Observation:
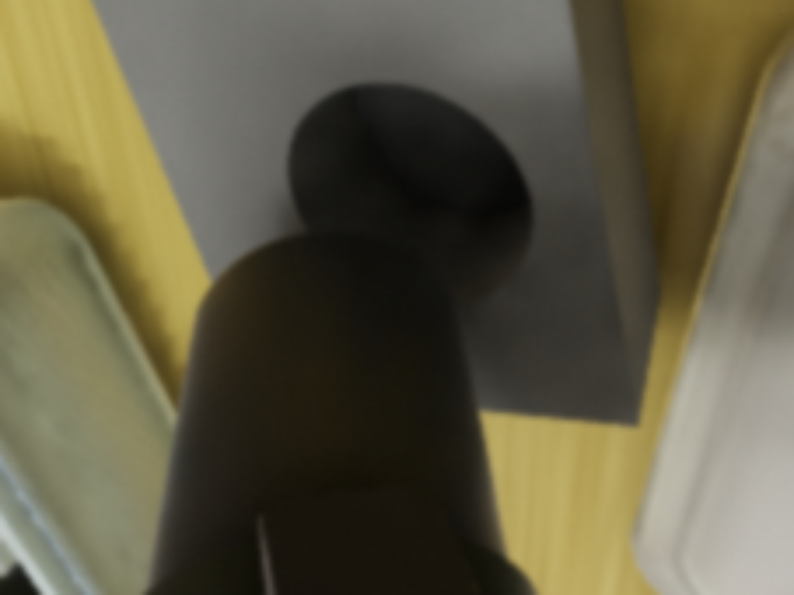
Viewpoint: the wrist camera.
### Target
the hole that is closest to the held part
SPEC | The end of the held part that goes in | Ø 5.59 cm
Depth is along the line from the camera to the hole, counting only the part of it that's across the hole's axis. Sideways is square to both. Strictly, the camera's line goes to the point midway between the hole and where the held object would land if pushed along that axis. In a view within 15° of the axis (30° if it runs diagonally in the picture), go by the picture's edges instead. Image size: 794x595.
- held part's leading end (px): (330, 326)
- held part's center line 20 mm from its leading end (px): (330, 402)
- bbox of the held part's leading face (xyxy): [197, 227, 456, 412]
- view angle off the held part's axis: 45.6°
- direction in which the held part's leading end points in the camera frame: [-0.13, -0.53, 0.84]
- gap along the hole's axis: 19.1 mm
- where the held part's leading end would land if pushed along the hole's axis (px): (366, 272)
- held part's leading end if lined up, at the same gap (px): (369, 254)
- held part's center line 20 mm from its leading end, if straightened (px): (284, 396)
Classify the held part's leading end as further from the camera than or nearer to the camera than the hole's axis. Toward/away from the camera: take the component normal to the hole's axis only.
further
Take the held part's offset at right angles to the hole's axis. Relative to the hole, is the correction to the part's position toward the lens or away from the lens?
Toward the lens
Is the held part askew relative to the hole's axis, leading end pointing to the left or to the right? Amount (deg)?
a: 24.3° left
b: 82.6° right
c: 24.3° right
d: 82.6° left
a
